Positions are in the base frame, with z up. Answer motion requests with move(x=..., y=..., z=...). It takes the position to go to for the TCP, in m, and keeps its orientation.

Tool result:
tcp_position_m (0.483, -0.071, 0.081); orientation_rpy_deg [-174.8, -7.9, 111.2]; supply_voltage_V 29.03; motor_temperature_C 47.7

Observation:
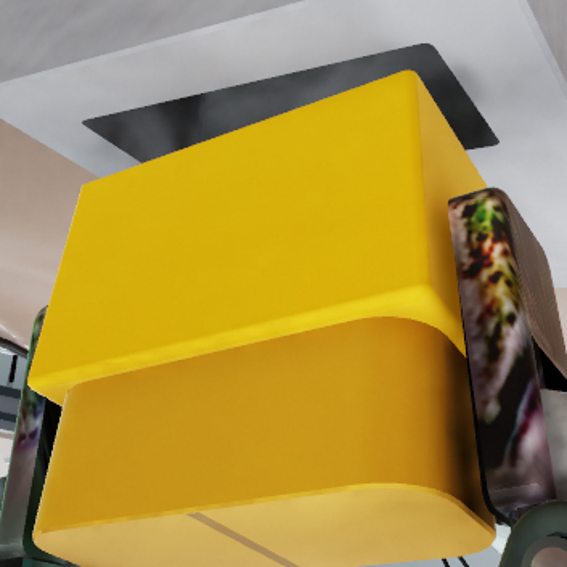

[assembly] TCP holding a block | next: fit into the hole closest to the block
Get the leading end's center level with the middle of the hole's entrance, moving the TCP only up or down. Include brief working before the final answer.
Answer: Now at (0.483, -0.071, 0.081)
Move by (0.000, 0.000, -0.010)
x: 0.483 + 0.000 = 0.483
y: -0.071 + 0.000 = -0.071
z: 0.081 - 0.010 = 0.071
Answer: move(x=0.483, y=-0.071, z=0.071)
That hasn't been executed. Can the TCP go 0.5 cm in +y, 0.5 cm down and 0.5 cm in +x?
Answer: move(x=0.488, y=-0.066, z=0.076)
